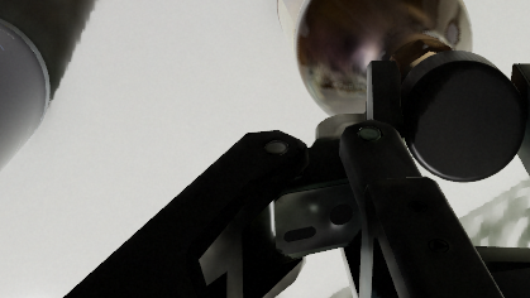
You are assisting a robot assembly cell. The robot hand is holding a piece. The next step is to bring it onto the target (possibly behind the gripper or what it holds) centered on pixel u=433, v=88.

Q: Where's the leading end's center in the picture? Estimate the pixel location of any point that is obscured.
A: (454, 107)
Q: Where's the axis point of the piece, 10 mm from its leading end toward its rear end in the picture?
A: (461, 117)
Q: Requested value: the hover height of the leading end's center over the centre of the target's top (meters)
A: 0.0179
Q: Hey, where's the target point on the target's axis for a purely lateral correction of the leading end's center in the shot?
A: (454, 107)
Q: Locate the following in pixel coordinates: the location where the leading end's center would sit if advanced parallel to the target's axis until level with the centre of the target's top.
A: (433, 88)
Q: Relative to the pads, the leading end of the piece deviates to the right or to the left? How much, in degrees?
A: 0°
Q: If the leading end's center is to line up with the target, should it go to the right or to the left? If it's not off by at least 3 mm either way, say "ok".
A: ok
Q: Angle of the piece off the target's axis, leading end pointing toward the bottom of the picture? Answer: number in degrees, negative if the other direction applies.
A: 4
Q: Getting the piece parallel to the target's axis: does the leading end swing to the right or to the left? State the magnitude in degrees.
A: 10° left
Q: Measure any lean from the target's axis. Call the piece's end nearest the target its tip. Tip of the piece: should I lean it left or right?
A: Left.
